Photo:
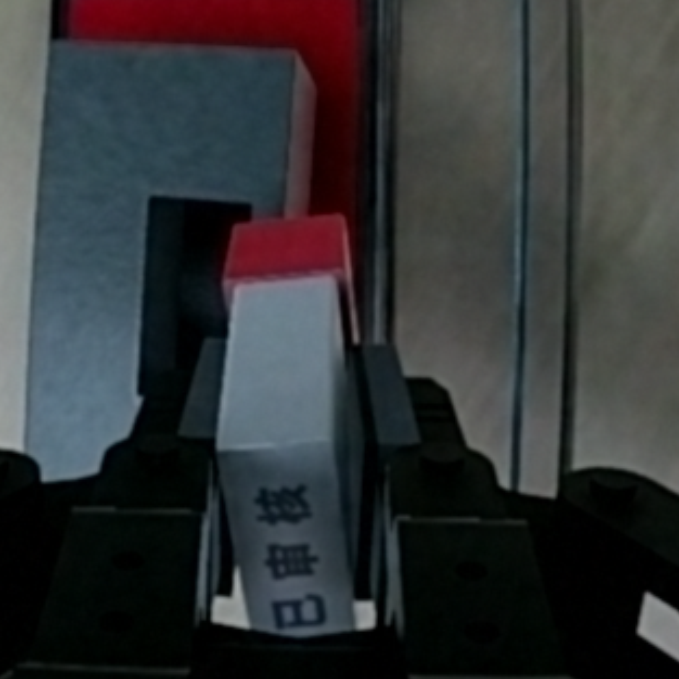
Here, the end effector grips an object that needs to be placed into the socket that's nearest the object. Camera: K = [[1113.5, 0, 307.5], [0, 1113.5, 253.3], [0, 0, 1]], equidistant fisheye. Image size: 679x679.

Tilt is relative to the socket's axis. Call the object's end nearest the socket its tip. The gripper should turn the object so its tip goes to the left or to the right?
So the tip goes to the right.
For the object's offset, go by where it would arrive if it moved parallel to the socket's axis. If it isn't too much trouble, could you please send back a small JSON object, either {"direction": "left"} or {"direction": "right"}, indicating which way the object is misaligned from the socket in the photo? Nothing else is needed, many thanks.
{"direction": "right"}
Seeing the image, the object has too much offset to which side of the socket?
The right
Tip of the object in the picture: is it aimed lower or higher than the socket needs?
higher
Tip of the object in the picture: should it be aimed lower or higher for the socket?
lower
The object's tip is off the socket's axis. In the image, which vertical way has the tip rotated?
Up
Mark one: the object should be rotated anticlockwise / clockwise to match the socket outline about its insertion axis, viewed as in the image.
clockwise
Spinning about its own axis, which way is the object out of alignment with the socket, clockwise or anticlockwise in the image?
It's out anticlockwise.
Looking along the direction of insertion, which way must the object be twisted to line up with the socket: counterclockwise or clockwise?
clockwise
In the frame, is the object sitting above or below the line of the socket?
Below
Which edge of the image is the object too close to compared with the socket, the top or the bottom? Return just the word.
bottom
